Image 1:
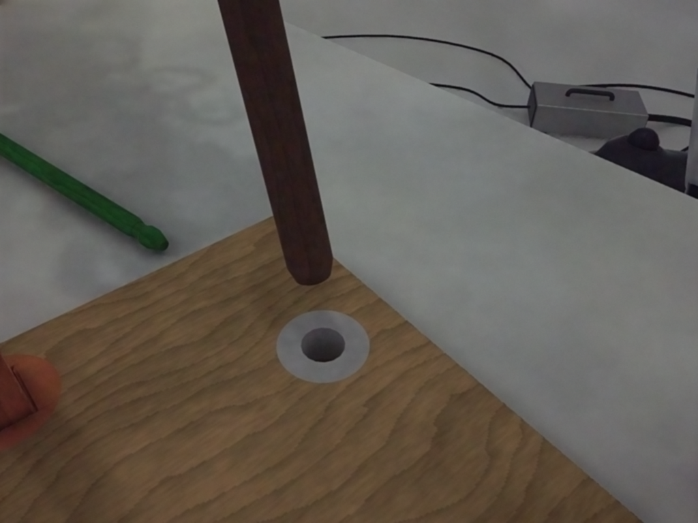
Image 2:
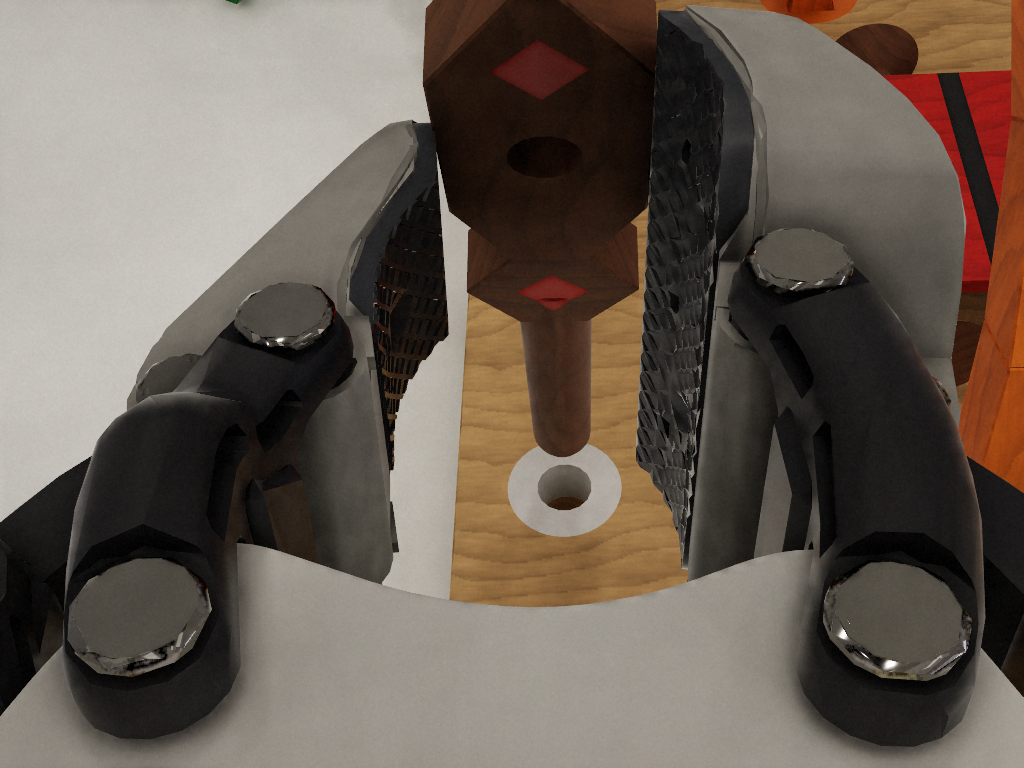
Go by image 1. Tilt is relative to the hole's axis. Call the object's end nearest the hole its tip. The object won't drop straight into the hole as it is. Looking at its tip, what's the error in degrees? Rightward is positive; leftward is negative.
+10°

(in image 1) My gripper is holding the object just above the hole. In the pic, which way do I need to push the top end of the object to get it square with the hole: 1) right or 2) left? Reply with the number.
1

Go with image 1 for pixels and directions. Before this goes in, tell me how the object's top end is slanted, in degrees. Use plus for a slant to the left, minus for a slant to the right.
+10°

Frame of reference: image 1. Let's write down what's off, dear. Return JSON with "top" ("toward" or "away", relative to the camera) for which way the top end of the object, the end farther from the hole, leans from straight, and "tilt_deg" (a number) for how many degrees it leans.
{"top": "away", "tilt_deg": 12}

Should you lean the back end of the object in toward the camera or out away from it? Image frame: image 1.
toward

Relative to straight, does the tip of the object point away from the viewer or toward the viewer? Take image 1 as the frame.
toward

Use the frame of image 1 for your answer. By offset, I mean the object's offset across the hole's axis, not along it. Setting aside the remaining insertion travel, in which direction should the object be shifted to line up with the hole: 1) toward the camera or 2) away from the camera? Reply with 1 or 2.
1

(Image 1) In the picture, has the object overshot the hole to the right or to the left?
It has overshot to the left.

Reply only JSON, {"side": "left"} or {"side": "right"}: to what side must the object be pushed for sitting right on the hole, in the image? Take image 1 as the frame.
{"side": "right"}

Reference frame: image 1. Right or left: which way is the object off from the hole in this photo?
It's off to the left.
